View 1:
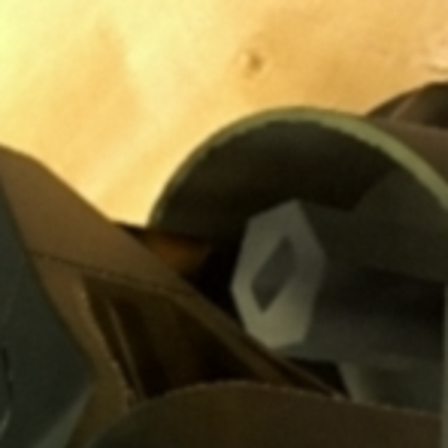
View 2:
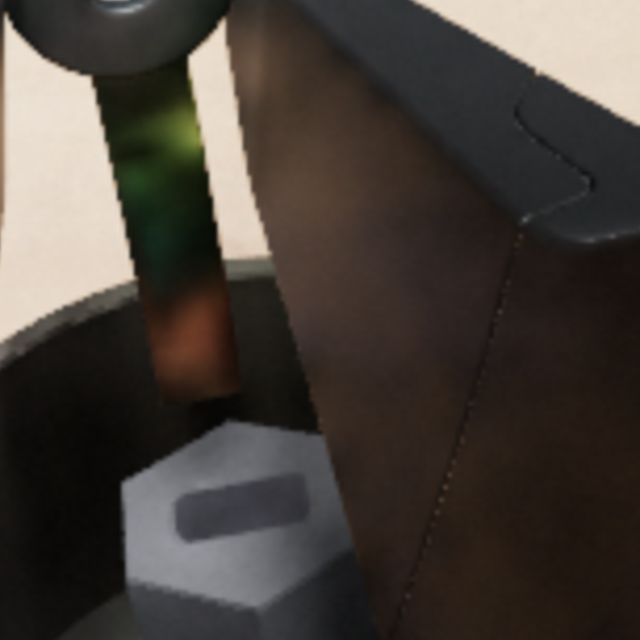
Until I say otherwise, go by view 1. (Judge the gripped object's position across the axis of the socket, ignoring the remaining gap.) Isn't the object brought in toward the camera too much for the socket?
No
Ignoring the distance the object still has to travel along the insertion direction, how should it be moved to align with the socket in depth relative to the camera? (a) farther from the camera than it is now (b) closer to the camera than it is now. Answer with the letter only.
b
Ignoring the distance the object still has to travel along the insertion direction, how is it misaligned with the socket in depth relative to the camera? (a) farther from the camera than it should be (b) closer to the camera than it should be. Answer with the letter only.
a
